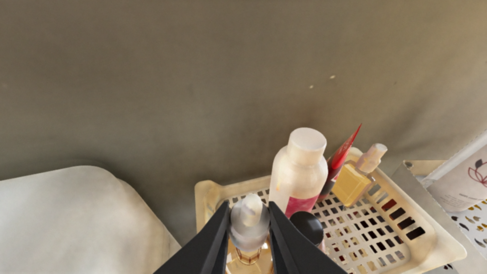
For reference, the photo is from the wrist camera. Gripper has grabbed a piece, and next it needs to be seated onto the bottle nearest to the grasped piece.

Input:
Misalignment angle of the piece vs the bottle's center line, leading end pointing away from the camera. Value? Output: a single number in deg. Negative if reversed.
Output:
1

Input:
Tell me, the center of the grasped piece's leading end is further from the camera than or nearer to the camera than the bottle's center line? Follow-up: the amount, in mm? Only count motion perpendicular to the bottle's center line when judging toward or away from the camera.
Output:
1.7 mm nearer
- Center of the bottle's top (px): [248, 243]
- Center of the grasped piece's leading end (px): [248, 228]
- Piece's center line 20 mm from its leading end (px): [248, 214]
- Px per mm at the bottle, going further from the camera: 1.5
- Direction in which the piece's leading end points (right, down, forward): [0.02, 0.74, 0.67]
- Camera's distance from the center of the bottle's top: 15.1 cm
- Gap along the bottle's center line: 32.2 mm
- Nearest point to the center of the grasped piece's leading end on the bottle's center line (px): [248, 226]
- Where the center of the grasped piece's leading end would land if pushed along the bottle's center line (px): [248, 245]
